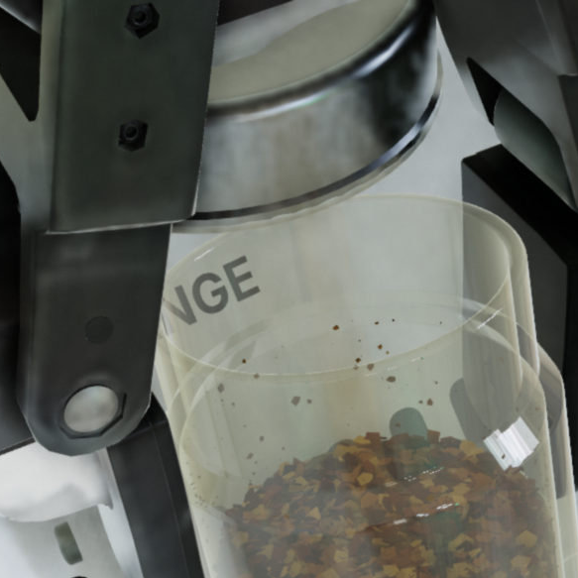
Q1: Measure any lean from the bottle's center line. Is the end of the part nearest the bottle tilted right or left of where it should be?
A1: left
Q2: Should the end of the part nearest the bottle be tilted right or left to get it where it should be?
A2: right
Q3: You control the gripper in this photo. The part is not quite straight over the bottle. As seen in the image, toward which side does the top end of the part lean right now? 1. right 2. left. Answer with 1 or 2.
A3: 1
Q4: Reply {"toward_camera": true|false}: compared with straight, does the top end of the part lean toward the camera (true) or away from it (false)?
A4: {"toward_camera": true}
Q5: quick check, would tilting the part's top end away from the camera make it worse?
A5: no
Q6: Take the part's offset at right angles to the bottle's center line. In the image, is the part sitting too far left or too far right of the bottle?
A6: Left
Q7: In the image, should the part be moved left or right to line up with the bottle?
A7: Right
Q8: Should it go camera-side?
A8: Yes.
